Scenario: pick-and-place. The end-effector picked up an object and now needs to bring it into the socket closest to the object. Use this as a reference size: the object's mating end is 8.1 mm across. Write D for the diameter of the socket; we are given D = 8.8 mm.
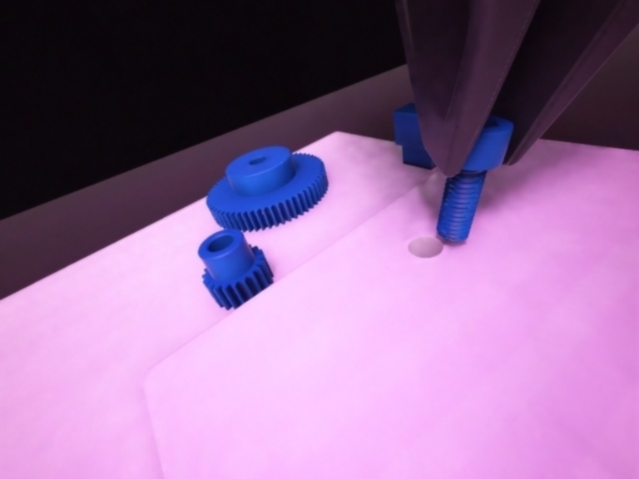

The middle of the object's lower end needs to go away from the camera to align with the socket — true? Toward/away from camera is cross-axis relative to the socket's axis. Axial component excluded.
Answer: no

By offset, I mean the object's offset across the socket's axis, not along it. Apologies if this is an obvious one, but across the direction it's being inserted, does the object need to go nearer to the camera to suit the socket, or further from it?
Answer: nearer

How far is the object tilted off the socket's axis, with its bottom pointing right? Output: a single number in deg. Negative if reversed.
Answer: -8

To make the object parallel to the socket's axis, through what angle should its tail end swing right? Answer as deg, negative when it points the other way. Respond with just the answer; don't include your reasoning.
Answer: -8

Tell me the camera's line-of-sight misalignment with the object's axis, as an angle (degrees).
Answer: 55°

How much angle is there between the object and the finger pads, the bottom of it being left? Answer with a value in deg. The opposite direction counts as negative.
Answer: 1

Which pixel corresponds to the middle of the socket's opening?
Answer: [425, 246]

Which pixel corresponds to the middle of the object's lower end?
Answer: [452, 232]

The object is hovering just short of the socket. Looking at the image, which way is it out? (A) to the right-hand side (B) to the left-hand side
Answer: A

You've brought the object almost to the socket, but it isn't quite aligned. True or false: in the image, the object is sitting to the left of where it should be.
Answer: False

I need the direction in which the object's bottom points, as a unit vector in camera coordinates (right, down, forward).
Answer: [0.08, 0.78, 0.62]

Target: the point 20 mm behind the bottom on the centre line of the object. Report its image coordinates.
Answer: [469, 160]

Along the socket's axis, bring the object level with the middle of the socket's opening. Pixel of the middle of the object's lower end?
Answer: [451, 241]
